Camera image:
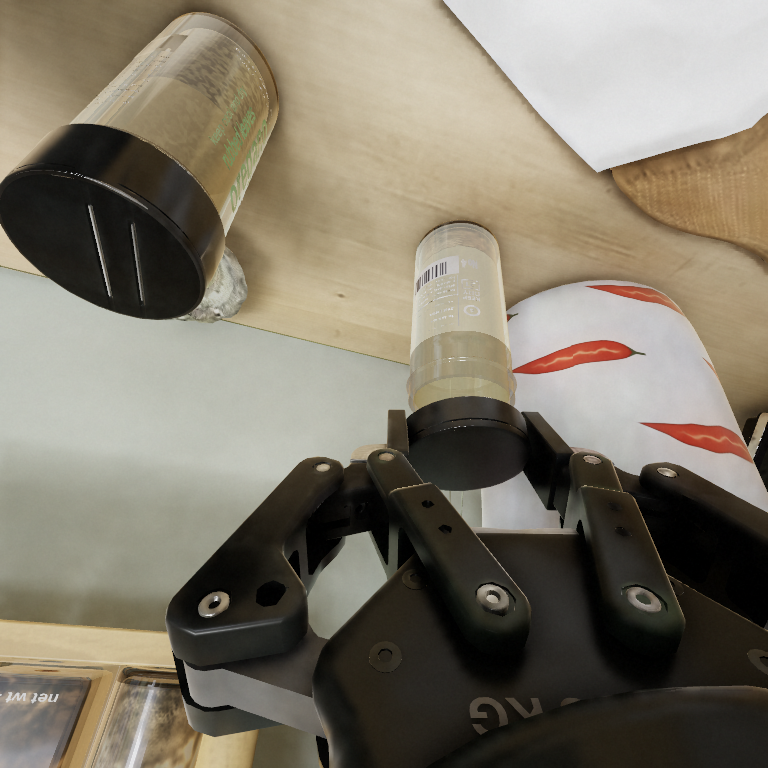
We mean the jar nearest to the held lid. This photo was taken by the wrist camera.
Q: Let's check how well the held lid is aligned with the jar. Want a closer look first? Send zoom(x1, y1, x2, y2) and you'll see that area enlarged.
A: zoom(370, 310, 550, 490)
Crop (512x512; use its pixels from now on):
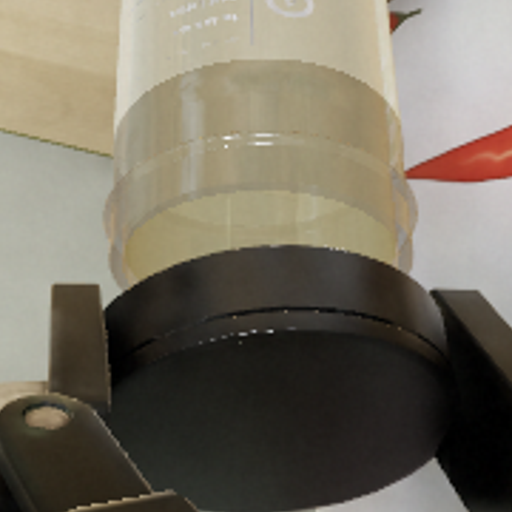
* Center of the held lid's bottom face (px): [259, 354]
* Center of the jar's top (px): [257, 266]
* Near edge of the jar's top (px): [255, 181]
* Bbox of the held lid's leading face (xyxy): [82, 243, 441, 441]
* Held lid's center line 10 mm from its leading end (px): [267, 415]
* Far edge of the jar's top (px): [259, 334]
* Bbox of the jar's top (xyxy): [107, 181, 412, 334]
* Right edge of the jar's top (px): [414, 263]
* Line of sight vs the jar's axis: 60°
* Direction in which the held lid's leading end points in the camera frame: [0.01, -0.76, 0.65]
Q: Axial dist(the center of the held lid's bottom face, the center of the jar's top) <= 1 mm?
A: No
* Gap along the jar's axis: 16.4 mm
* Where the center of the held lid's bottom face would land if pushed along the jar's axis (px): [256, 255]
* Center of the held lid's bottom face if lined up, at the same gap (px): [260, 364]
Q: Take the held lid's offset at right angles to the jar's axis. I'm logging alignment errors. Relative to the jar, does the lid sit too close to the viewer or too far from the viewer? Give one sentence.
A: It sits too close to the viewer.
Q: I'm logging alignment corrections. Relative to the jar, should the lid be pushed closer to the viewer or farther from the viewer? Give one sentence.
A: It should be pushed farther from the viewer.
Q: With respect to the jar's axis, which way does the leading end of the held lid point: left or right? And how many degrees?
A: Left, 5°
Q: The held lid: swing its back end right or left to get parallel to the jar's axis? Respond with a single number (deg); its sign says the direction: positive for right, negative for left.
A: -5
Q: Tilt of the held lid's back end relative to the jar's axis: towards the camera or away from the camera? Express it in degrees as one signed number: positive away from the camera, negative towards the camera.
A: -7
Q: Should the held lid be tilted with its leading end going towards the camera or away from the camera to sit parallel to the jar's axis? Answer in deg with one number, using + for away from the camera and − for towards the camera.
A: -7
